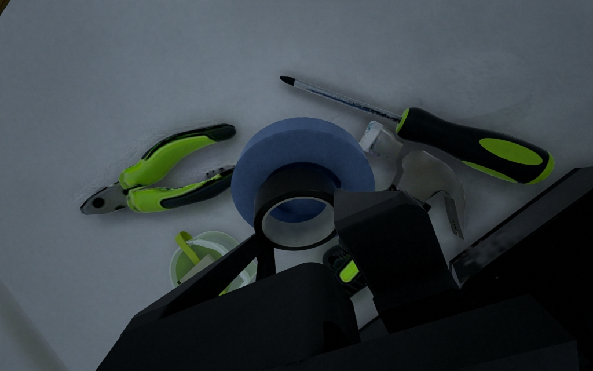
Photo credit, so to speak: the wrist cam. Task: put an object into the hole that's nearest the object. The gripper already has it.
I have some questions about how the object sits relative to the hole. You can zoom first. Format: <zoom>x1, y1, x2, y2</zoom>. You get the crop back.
<zoom>200, 80, 380, 260</zoom>
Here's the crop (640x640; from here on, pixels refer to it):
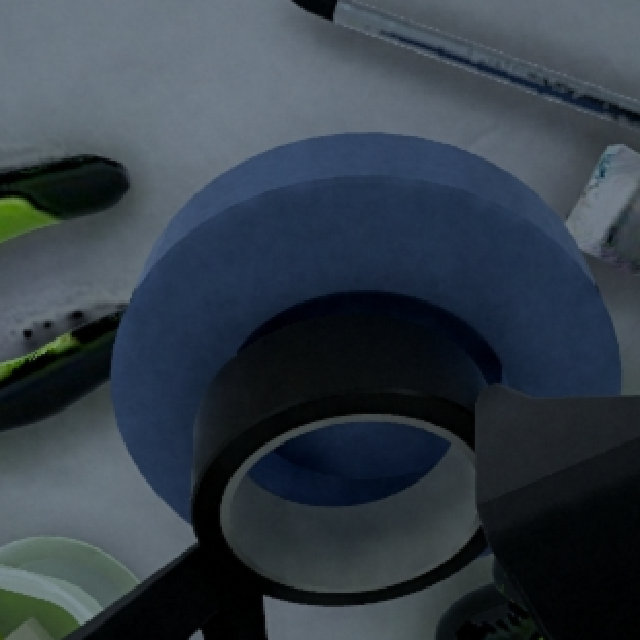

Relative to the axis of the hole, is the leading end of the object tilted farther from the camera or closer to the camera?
closer

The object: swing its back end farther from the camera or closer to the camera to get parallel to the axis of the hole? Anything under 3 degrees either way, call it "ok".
closer

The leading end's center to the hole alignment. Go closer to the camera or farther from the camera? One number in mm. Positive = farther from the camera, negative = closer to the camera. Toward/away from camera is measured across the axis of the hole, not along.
1.3

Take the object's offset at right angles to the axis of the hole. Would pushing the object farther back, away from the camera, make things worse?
No

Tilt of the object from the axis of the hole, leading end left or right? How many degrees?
7 degrees left

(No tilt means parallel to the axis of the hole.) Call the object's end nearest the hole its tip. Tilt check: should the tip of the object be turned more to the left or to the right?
right

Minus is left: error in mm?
-3.5 mm
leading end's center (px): (344, 431)
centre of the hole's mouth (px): (364, 415)
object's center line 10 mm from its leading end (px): (350, 474)
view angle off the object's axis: 45 degrees
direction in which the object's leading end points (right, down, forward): [-0.10, -0.65, 0.76]
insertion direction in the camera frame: [0.02, -0.59, 0.81]
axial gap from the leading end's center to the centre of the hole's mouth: 6.1 mm
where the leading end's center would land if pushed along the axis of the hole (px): (345, 409)
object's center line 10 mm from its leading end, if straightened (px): (343, 471)
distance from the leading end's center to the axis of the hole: 3.7 mm
